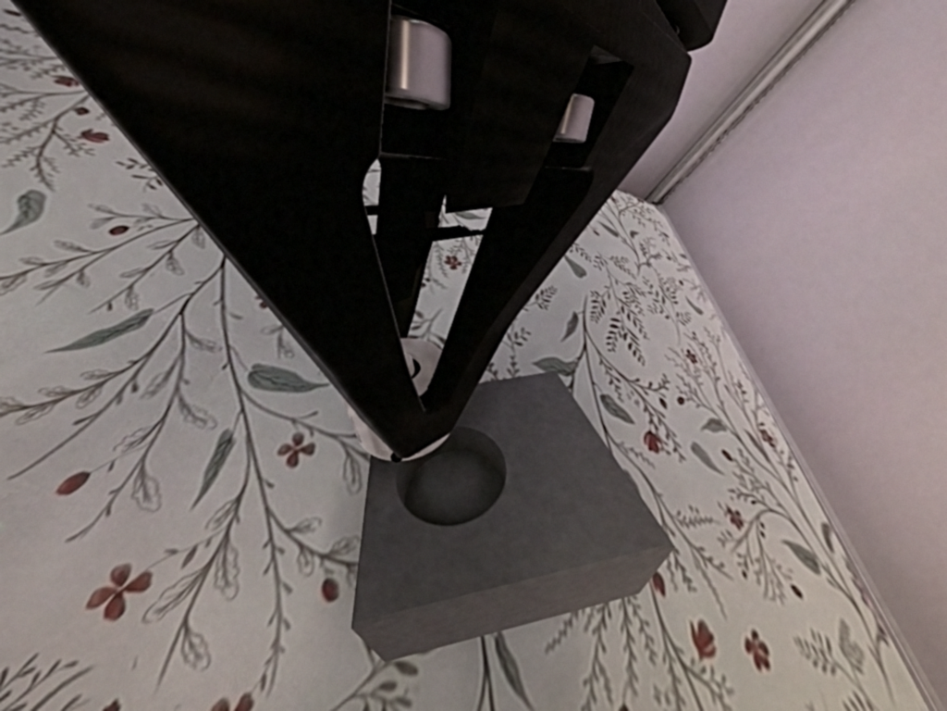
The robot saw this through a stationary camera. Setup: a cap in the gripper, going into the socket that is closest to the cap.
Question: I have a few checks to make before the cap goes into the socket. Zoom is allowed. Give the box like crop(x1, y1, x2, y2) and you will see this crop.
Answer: crop(230, 280, 560, 610)
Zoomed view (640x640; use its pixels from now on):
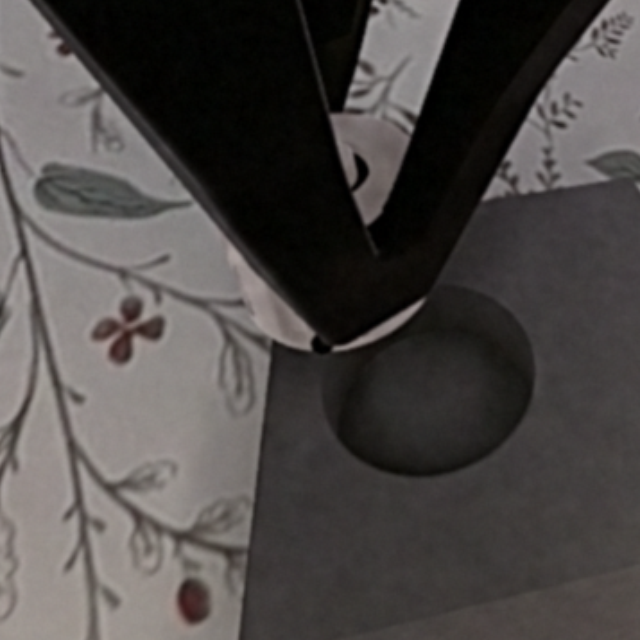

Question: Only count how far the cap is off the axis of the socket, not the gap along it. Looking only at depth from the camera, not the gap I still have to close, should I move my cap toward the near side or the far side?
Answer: Toward the near side.

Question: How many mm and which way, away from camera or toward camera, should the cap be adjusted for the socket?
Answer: 16.2 mm toward the camera.

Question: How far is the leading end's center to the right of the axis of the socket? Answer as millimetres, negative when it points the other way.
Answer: -8.8

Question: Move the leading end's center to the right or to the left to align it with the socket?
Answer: right

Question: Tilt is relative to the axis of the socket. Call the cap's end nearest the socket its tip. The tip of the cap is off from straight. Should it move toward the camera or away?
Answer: toward
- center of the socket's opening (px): (428, 366)
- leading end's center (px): (343, 266)
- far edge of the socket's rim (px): (407, 288)
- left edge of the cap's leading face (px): (244, 290)
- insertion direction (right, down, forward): [0.05, 0.82, 0.58]
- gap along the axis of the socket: 6.1 mm
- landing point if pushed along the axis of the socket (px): (349, 293)
